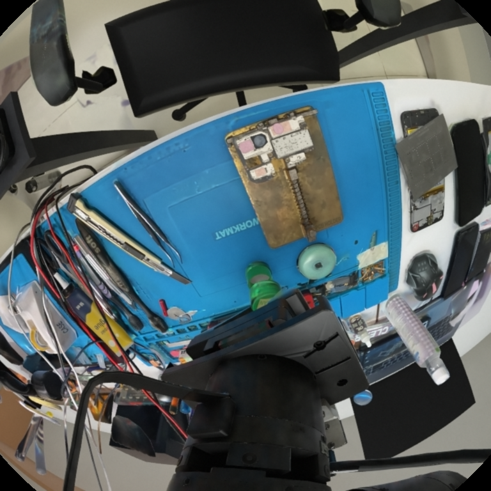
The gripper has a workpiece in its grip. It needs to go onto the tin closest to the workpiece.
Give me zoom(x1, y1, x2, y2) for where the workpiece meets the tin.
zoom(220, 220, 320, 320)
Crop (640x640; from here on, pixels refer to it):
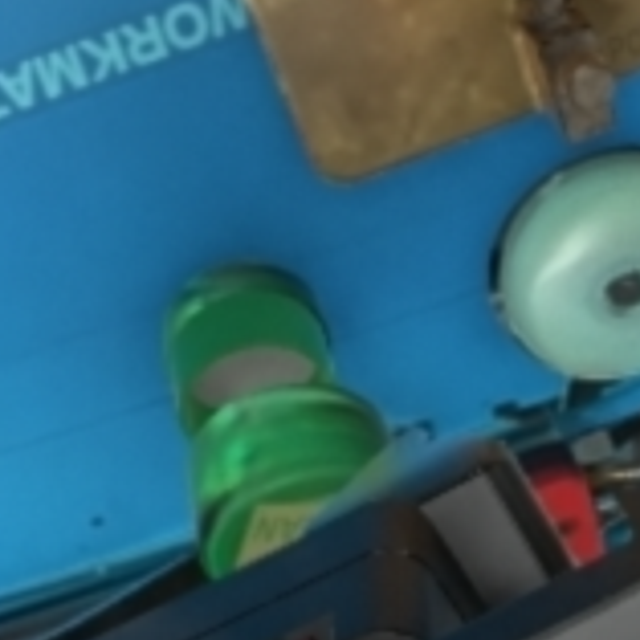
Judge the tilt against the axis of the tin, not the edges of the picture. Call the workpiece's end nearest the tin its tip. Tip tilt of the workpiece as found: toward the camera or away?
As found, the tip is tilted 4° toward the camera.
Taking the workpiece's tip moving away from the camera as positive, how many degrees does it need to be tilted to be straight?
4°
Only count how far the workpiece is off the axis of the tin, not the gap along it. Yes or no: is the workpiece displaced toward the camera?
Yes
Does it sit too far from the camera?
No.
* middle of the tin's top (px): [259, 406]
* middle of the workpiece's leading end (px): [290, 461]
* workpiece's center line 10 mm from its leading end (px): [301, 510]
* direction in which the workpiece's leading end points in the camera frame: [-0.09, -0.53, 0.84]
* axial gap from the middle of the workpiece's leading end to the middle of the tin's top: 24 mm
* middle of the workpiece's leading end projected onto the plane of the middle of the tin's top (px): [267, 361]
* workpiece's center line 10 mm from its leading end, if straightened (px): [300, 507]
